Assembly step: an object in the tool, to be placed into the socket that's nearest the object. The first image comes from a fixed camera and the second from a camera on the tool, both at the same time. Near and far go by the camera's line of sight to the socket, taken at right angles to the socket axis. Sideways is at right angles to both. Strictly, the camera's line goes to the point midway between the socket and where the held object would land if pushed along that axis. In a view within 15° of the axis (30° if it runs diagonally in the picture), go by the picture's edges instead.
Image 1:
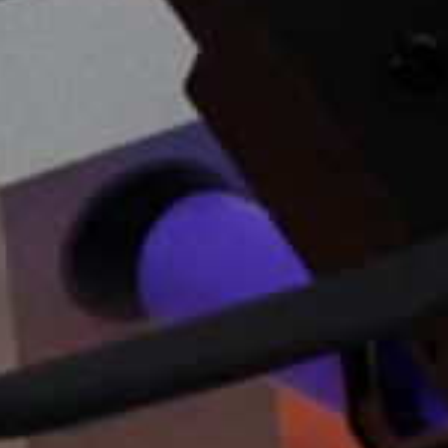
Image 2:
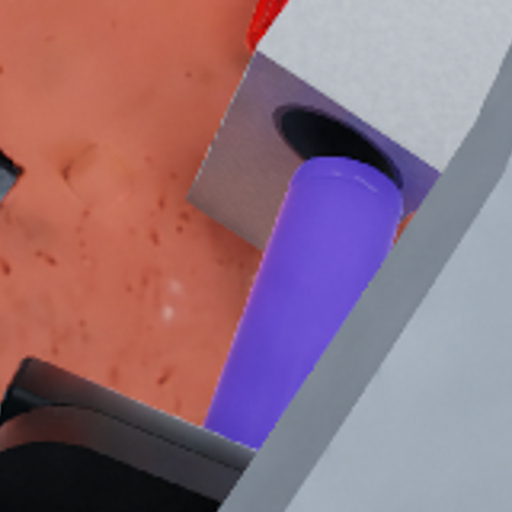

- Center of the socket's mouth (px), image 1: [148, 240]
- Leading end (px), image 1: [196, 262]
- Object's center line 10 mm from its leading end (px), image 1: [244, 284]
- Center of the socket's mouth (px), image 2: [336, 152]
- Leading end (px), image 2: [348, 189]
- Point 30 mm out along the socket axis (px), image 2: [234, 314]
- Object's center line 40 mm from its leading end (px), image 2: [274, 418]
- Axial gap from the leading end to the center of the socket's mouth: 2.7 mm
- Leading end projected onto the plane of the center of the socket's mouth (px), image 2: [357, 175]
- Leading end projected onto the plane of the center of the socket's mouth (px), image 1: [186, 250]

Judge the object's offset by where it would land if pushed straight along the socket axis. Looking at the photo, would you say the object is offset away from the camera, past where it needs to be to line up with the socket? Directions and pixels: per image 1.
Yes

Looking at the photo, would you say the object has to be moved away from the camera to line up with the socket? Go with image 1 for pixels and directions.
No

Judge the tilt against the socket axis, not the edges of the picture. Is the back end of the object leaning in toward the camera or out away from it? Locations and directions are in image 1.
toward

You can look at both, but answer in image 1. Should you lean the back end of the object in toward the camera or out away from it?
away

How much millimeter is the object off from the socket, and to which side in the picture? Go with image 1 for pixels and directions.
2.9 mm to the right

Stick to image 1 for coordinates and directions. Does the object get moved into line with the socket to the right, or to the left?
left

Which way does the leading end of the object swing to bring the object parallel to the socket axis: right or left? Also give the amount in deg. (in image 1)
Right, 16 deg

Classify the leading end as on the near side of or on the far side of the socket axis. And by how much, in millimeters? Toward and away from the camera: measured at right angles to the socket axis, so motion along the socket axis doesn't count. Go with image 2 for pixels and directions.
Far side, 3.7 mm

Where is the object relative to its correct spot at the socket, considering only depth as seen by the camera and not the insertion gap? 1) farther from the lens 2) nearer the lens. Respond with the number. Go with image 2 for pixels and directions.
1

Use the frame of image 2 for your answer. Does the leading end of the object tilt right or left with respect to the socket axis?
Left

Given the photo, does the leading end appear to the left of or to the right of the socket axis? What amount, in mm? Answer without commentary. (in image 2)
Right, 4.6 mm

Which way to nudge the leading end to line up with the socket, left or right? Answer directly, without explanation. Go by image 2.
Left
